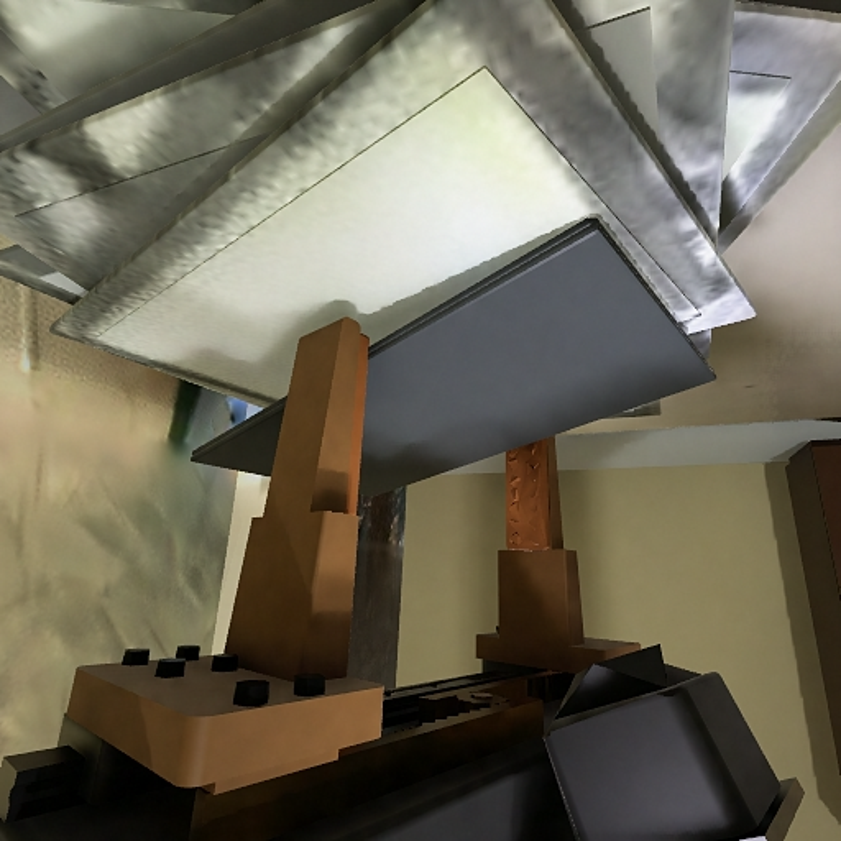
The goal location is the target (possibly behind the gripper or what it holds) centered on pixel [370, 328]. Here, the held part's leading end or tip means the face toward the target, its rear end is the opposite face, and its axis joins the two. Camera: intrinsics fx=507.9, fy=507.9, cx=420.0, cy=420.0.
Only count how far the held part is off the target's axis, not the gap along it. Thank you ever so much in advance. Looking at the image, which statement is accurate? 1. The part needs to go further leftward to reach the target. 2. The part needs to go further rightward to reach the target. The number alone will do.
1

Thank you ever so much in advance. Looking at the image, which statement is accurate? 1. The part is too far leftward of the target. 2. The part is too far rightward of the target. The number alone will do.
2

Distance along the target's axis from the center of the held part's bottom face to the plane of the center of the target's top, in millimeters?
10 mm

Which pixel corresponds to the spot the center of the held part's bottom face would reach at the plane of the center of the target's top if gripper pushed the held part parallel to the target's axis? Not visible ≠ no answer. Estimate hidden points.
(434, 377)

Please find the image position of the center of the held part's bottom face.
(433, 413)

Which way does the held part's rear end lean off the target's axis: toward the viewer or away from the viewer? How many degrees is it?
Toward, 6.6°

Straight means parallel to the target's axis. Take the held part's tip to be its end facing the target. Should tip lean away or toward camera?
toward

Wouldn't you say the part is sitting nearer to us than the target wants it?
No

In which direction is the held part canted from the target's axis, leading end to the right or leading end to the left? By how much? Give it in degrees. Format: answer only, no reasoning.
Left, 6.8°

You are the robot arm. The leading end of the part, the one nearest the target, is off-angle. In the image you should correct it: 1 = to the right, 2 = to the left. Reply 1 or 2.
1

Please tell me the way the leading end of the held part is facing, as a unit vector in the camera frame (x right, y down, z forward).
[-0.09, -0.91, 0.40]

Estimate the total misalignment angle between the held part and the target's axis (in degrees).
9.5°
